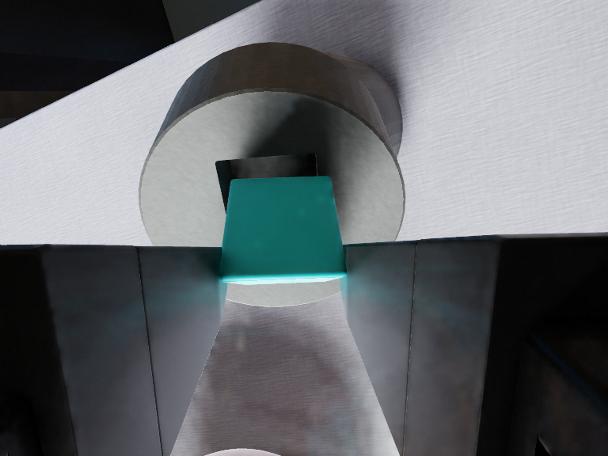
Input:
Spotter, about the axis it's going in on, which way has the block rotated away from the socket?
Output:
Clockwise
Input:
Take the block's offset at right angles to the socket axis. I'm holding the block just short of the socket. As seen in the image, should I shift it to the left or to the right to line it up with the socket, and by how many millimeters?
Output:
To the left, 3.1 mm
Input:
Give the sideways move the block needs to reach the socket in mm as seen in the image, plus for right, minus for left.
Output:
-3.1 mm
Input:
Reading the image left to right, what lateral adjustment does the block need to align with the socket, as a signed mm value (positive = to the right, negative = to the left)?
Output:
-3.1 mm
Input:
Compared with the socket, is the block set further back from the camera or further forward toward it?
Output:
Further back
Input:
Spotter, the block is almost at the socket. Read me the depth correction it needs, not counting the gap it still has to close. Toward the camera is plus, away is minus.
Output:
+3.7 mm
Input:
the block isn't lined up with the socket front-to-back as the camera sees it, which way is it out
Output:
back, away from the camera
